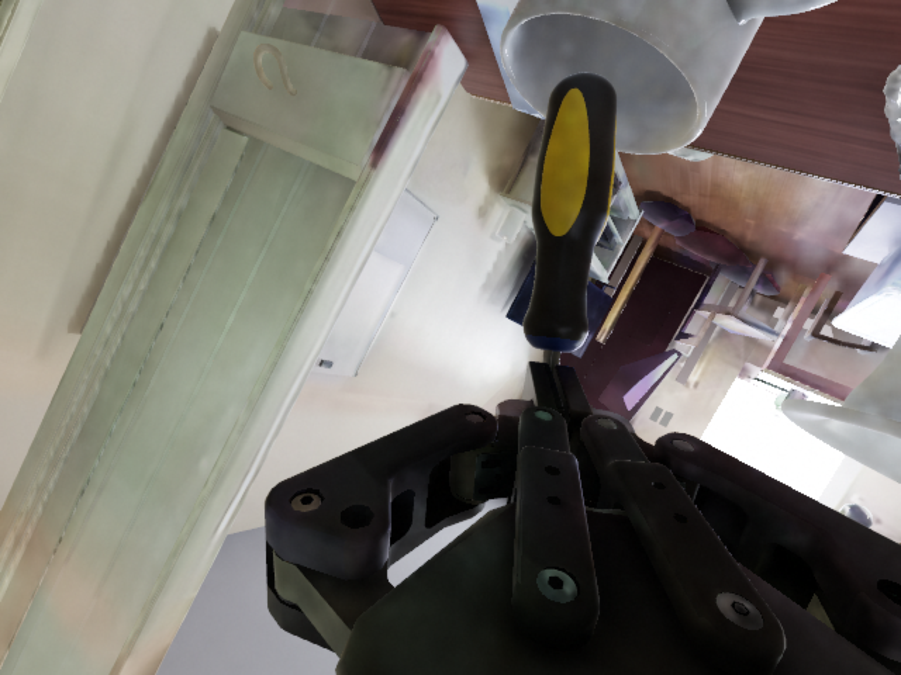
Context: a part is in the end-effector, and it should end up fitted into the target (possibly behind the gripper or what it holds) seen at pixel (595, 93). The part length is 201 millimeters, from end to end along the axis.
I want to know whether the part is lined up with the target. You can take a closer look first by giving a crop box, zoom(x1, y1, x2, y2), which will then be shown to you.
zoom(290, 0, 760, 470)
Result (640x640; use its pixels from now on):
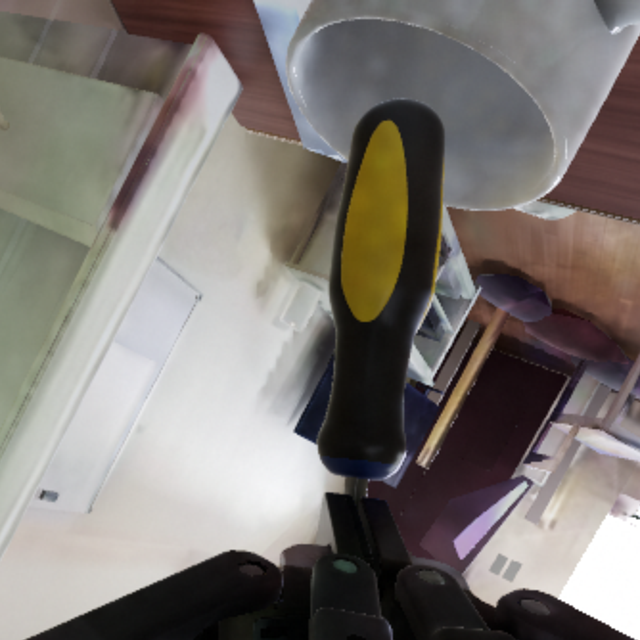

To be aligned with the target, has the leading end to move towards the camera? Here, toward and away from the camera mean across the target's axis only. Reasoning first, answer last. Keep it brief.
Leading end at (400, 113), target at (415, 127)
Gap along the axis ≈ 2.2 mm
Pushed straight in, it lands at (404, 105)
Its miss has a component of 14.7 px towards the camera
Scale that way ≈ 2.01 px/mm
Offset = 14.7 / 2.01 = 7.3 mm
Answer: No

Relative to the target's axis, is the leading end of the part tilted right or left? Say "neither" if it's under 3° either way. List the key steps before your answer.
Leading end at (400, 113)
50 mm back along its center line: (378, 296)
If it were straight, that would be at (312, 281)
The difference has a component of 65.3 px right
At about 3.7 px/mm, that's 65.3 / 3.7 = 17.6 mm
Its back end leans asin(17.6 / 50) = 21° that way, so its leading end points left
Answer: Left

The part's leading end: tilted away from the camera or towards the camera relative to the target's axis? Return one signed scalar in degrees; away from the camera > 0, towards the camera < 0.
5

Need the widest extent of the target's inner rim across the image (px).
278 px

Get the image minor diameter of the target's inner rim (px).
153 px

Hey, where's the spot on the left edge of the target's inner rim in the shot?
(294, 65)

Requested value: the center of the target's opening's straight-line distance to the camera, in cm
20.6 cm

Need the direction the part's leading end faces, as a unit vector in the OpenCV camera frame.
[0.12, -0.99, 0.02]

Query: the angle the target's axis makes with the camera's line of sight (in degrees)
63°

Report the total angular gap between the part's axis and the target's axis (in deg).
21°
